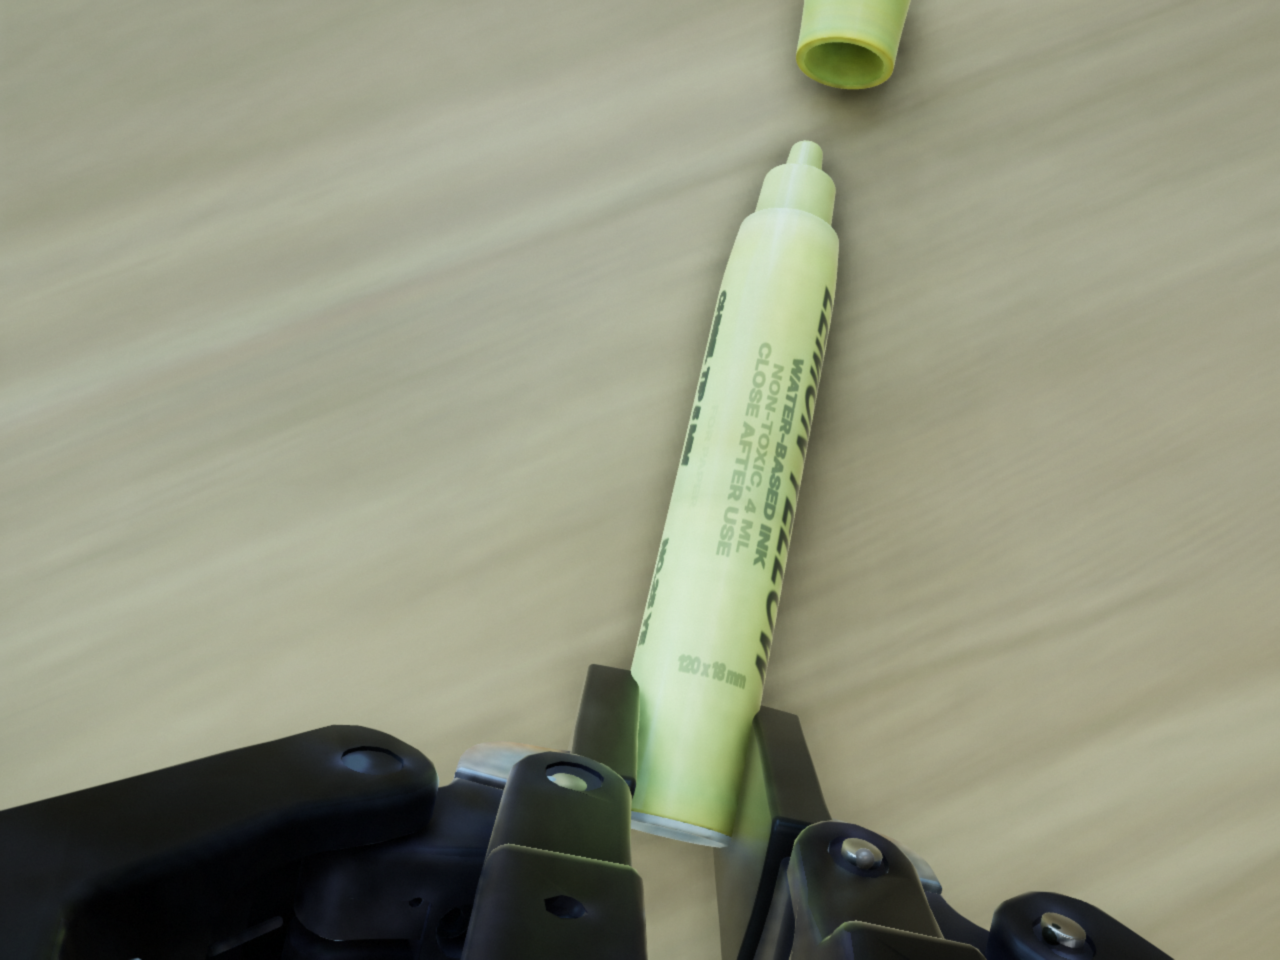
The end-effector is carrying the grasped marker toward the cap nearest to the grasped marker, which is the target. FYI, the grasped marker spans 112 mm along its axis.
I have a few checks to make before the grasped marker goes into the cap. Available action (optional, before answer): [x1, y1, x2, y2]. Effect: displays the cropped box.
[580, 0, 940, 360]
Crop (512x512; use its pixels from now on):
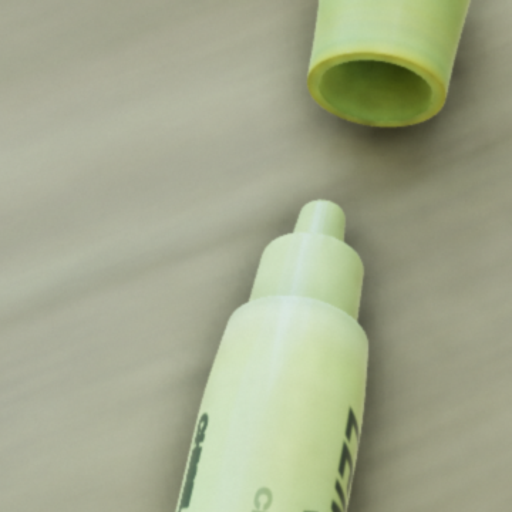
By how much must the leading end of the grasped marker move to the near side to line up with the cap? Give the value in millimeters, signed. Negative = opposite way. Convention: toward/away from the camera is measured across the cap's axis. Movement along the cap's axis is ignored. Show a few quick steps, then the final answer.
Leading end at (325, 201), cap at (375, 91)
Gap along the axis ≈ 10.7 mm
Pushed straight in, it lands at (342, 116)
Its miss has a component of 29.3 px to the far side
Scale that way ≈ 4.52 px/mm
Offset = 29.3 / 4.52 = 6.5 mm
So: 6.5
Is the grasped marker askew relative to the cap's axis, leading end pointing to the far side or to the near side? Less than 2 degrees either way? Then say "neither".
Far side
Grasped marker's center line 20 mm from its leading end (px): (296, 344)
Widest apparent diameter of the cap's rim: 115 px
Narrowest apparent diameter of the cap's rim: 60 px
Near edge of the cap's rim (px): (382, 61)
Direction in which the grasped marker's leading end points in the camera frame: [0.22, -0.91, 0.36]
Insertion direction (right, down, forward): [0.20, -0.97, 0.13]
